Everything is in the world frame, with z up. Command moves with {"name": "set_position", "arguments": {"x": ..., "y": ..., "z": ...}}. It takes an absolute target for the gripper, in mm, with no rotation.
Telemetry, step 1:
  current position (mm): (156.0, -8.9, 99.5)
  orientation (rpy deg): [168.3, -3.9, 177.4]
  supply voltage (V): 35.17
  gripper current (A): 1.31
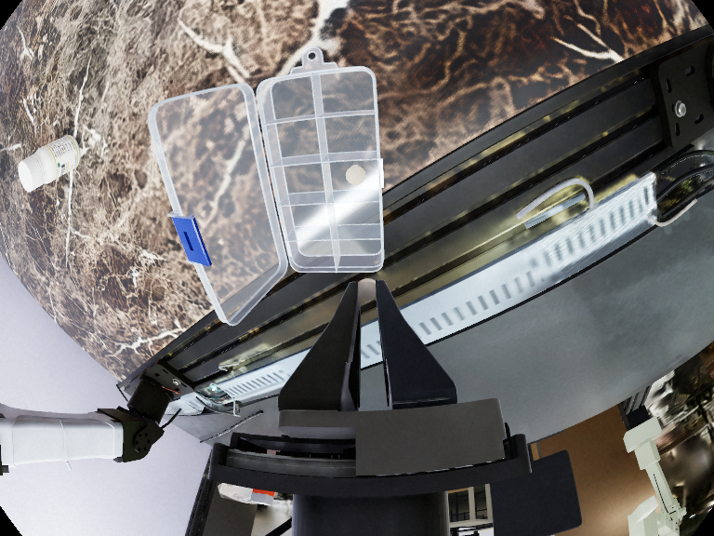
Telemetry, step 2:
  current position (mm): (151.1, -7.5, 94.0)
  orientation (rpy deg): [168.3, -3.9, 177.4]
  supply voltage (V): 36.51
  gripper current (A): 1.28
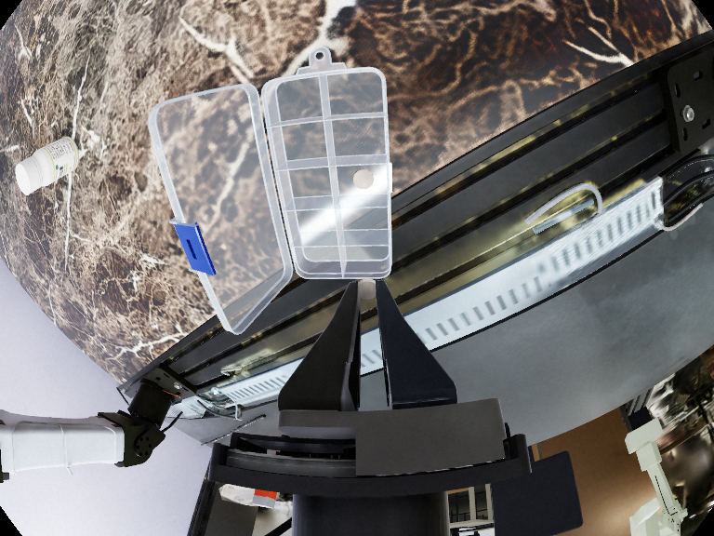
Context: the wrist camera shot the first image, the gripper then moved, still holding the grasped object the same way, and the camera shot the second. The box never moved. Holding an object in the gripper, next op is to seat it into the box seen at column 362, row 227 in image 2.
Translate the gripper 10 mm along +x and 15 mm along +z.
{"name": "set_position", "arguments": {"x": 161.1, "y": -7.5, "z": 109.0}}

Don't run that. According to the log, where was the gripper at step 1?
(156.0, -8.9, 99.5)
